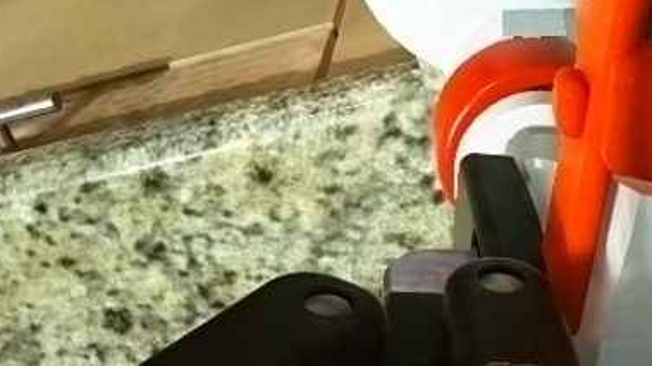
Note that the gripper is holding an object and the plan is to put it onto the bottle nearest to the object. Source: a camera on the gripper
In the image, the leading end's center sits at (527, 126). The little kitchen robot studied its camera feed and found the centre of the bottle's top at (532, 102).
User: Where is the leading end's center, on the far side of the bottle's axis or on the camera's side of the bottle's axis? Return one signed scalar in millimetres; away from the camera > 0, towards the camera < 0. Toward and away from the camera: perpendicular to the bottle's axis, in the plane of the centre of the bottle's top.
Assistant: +3.3

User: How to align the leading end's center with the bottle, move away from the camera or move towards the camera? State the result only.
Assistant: Towards

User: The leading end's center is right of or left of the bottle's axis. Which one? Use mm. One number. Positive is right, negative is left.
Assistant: -1.1

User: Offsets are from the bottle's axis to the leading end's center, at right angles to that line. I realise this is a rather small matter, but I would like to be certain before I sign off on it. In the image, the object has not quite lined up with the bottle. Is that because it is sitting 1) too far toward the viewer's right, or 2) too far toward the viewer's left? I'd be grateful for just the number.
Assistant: 2

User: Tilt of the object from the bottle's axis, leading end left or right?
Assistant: Left

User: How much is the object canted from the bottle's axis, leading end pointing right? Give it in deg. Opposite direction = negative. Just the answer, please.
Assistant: -5.7

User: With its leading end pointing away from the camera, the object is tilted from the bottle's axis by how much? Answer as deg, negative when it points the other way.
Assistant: +6.5

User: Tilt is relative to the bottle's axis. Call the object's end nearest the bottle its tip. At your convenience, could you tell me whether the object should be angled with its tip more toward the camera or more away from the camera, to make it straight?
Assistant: Toward

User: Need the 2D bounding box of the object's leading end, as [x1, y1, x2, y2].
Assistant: [432, 36, 622, 211]

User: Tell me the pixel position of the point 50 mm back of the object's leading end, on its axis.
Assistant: (574, 271)

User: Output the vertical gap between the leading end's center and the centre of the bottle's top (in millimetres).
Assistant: 2.6 mm

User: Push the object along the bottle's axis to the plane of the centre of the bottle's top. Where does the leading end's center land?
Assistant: (527, 118)

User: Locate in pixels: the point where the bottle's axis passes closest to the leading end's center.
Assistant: (533, 109)
